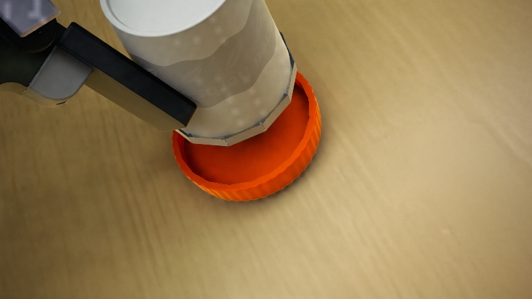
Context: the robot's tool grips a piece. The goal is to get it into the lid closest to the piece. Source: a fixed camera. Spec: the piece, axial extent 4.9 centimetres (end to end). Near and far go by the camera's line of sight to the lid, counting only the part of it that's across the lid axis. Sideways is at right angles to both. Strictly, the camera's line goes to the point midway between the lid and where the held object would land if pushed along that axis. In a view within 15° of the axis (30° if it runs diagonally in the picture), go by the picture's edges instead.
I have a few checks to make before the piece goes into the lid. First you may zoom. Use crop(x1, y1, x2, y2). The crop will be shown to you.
crop(150, 0, 410, 260)
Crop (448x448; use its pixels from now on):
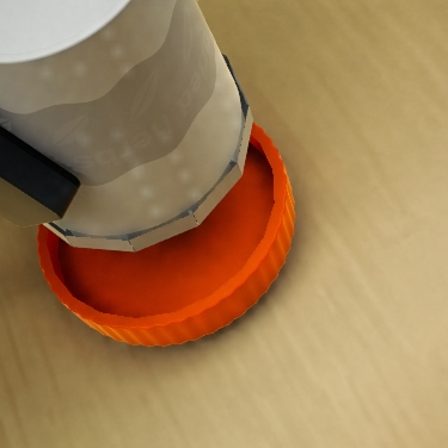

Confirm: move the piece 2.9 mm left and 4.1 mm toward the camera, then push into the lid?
No. Swing the piece's top 3° left and 6° away from the camera, pivoting on its leading end. Then make that move, and push it straight in.

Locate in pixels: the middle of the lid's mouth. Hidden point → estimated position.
[157, 208]

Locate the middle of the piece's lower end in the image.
[131, 141]

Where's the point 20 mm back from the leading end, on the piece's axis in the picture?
[96, 78]

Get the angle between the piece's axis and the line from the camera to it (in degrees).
36°

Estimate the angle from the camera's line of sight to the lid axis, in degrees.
39°

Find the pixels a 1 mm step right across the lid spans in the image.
5.2

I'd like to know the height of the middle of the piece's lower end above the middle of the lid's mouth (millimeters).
15.4 mm

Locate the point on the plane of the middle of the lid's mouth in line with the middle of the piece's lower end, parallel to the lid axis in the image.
[160, 186]
